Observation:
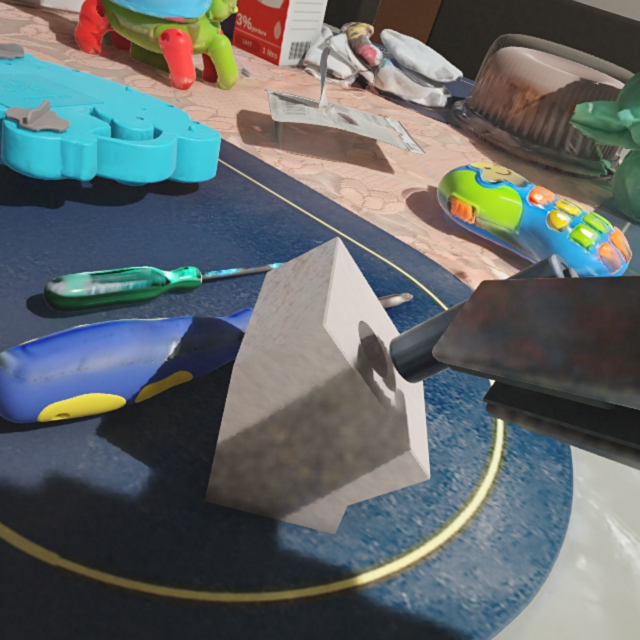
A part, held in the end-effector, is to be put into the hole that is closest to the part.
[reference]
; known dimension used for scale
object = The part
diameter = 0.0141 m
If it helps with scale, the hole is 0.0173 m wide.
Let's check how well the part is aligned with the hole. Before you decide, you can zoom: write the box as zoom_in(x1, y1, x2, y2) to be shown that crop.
zoom_in(320, 280, 500, 460)
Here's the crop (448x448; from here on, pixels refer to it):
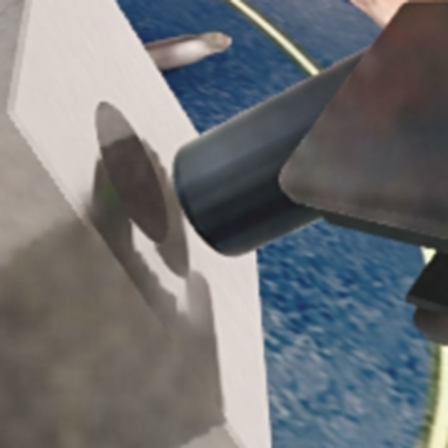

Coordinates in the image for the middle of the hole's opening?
[132, 171]

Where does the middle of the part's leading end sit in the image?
[208, 201]

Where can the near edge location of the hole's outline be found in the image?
[110, 179]

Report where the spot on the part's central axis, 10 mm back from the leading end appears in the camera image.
[281, 165]

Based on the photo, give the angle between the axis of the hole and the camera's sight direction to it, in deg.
73°

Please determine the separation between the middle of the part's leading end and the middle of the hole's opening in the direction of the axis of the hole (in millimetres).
6.4 mm

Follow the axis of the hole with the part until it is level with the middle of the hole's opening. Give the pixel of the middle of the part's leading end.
[157, 222]

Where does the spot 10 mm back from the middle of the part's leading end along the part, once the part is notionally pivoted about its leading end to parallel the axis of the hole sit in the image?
[290, 168]

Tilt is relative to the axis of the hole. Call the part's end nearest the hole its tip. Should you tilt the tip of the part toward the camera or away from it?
toward

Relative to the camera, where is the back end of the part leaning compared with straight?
Toward the camera

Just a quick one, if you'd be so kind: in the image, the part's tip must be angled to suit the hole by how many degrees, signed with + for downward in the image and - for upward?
-4°

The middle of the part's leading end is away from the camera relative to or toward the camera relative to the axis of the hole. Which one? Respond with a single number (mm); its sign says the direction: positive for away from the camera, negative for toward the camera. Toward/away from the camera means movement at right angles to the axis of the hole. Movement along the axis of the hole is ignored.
1.3
